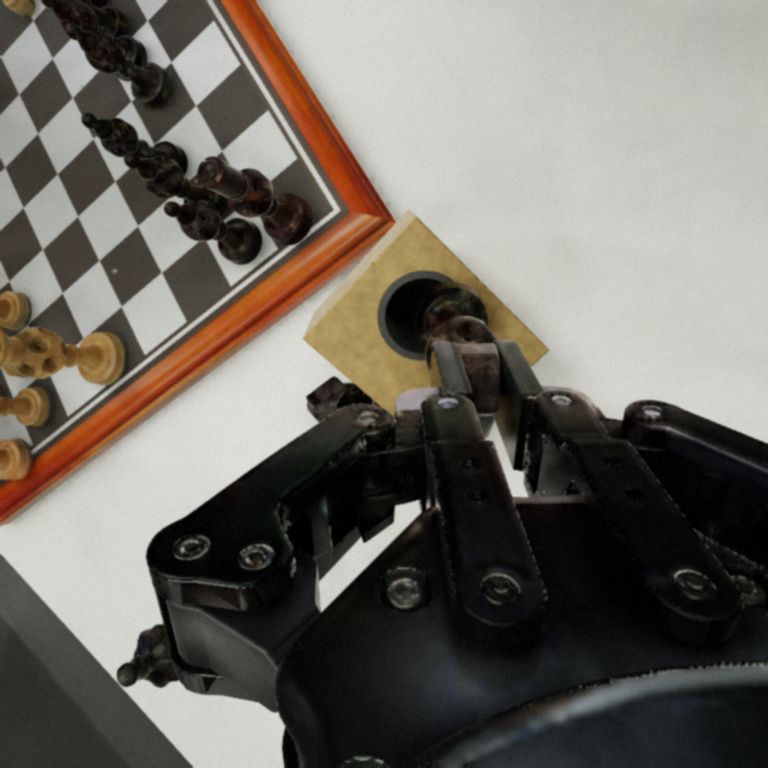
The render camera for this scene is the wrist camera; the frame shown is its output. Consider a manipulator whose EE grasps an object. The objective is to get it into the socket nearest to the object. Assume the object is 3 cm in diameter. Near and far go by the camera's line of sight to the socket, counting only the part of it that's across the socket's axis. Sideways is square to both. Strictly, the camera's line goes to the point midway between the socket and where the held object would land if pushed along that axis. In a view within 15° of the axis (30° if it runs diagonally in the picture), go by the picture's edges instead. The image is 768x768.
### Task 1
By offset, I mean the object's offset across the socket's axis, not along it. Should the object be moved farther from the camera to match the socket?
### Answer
No

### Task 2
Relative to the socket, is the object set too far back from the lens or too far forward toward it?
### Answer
Too far back from the lens, 4 mm.
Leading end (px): x=449, y=317

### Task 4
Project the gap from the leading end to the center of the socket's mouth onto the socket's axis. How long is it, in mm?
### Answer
Hard to tell when looking along the axis: about 0 to 6 mm. A look from the side would help.
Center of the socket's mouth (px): x=423, y=316
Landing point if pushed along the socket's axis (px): x=449, y=317
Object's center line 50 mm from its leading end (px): x=468, y=355

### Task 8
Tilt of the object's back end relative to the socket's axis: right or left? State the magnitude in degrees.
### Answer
0 deg

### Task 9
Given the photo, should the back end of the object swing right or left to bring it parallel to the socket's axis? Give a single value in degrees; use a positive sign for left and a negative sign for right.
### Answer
0
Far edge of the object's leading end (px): x=462, y=349
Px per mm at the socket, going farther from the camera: 2.4

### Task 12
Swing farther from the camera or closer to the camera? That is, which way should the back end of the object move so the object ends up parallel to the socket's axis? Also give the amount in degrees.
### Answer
0 deg
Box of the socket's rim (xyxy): [385, 278, 461, 353]
